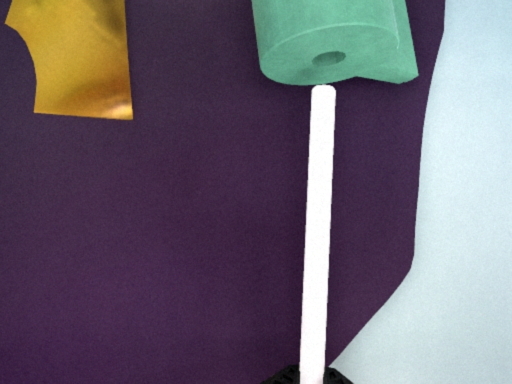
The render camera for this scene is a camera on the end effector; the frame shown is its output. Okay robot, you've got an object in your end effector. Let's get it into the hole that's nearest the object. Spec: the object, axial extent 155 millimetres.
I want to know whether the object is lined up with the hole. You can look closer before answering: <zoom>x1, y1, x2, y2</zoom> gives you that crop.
<zoom>250, 20, 410, 180</zoom>
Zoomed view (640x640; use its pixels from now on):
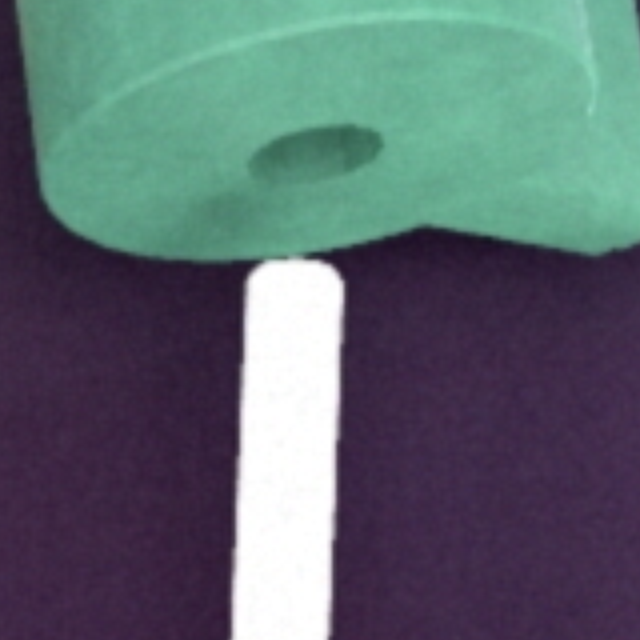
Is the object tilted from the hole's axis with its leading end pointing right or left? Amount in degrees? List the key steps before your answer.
Leading end at [295, 270]
30 mm back along its center line: [281, 598]
If it were straight, that would be at [343, 592]
The difference has a component of 62.4 px left
At about 11.36 px/mm, that's 62.4 / 11.36 = 5.5 mm
Its tail end leans asin(5.5 / 30) = 11° that way, so its leading end points right
Answer: 11° right
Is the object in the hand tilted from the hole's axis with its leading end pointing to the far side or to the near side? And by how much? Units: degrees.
3° to the near side
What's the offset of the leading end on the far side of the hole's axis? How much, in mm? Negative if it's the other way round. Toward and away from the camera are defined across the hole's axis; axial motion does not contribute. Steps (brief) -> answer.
Leading end at [295, 270], hole at [314, 155]
Gap along the axis ≈ 10.0 mm
Pushed straight in, it lands at [280, 166]
Its miss has a component of 4.0 px to the far side
Scale that way ≈ 4.34 px/mm
Offset = 4.0 / 4.34 = 0.9 mm
Answer: 0.9
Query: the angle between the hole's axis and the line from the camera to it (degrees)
67
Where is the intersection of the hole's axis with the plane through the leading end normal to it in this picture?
[330, 260]
